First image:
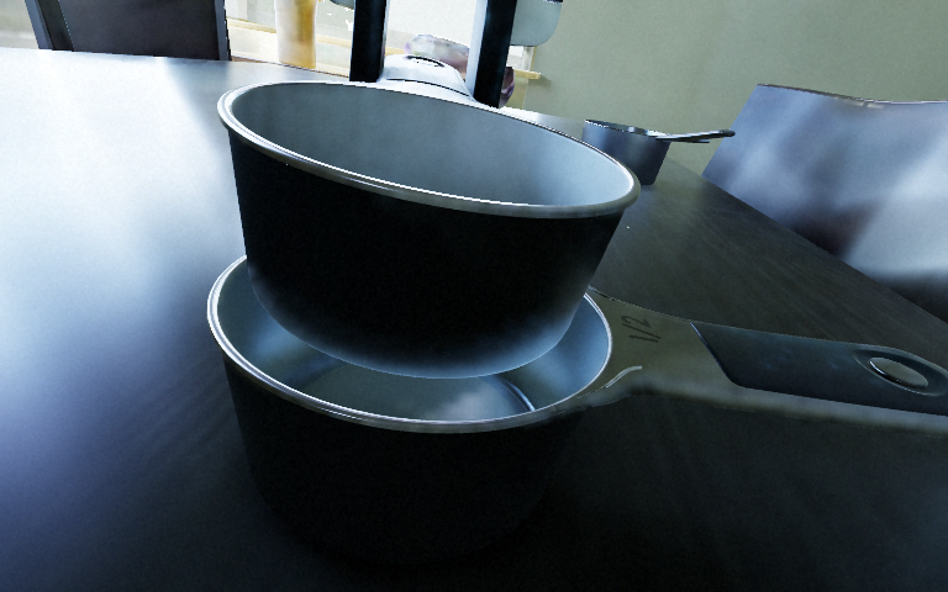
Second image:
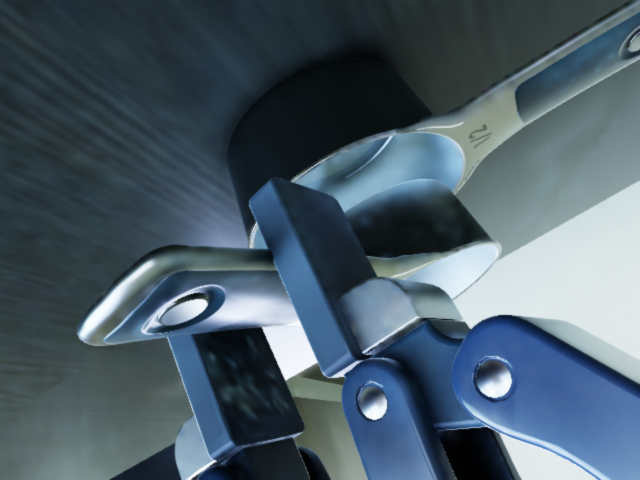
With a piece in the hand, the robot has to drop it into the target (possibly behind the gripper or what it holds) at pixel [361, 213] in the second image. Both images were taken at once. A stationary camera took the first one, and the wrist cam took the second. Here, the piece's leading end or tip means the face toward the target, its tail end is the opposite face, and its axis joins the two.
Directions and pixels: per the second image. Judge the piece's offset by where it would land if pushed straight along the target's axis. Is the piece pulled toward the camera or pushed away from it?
pushed
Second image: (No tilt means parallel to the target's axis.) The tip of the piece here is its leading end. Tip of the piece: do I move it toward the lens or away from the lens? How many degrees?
Away from the lens, 3.7°
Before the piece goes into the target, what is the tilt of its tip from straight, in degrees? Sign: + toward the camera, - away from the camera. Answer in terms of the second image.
+3.7°
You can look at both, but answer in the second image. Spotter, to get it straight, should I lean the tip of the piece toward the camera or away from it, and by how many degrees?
Away from the camera, 3.7°
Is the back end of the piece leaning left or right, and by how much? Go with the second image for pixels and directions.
Right, 3.5°
